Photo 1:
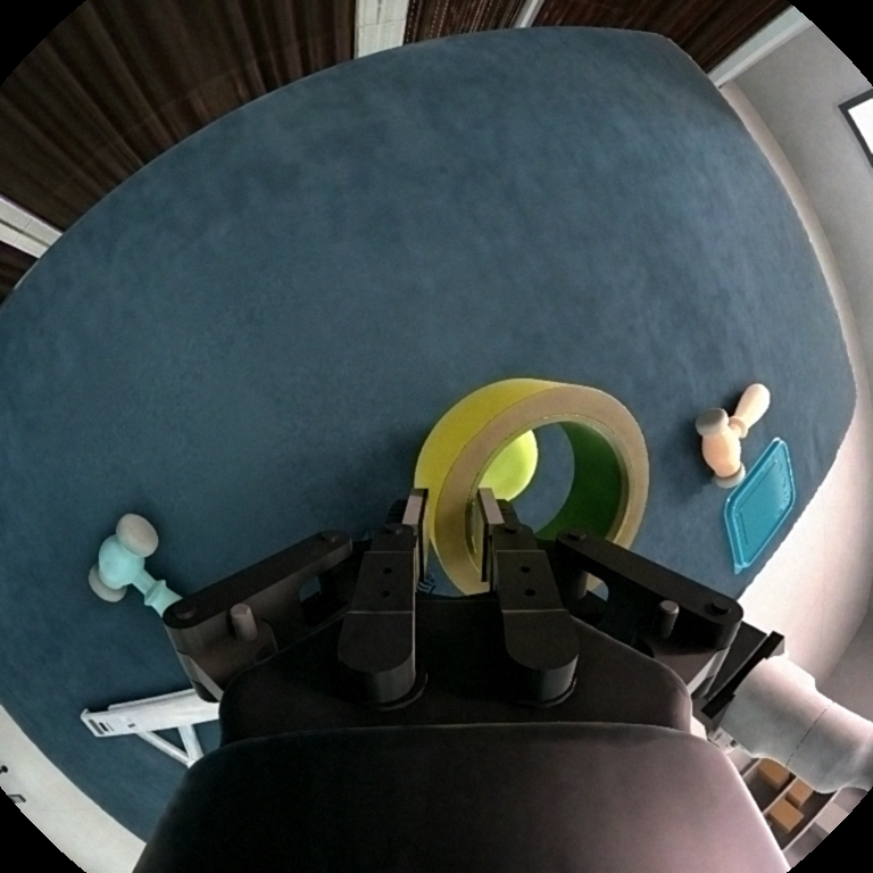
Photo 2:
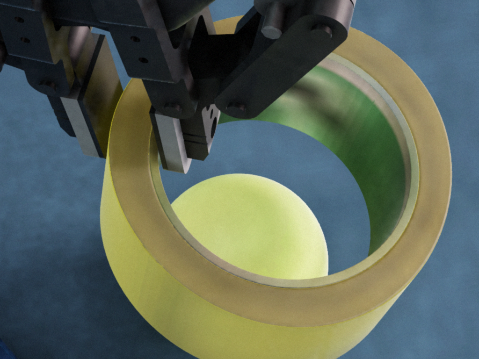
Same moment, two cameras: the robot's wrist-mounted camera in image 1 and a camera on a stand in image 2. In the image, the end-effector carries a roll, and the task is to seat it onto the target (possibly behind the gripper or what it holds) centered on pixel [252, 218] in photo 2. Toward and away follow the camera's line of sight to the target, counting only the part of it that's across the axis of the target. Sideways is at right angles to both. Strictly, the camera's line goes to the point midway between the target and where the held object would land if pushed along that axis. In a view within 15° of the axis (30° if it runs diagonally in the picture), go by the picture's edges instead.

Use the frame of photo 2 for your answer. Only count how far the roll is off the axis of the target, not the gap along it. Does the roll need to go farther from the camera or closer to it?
Farther from the camera, by 7.5 mm.
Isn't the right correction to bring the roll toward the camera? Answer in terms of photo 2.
No
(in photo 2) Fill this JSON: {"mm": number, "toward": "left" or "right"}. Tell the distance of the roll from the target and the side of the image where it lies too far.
{"mm": 2.3, "toward": "right"}
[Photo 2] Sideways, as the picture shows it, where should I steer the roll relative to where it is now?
Further left
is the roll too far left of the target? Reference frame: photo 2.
no
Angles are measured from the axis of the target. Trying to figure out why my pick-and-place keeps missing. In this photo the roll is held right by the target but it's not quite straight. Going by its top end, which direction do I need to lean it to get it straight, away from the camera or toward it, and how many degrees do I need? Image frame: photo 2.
Away from the camera, 8°
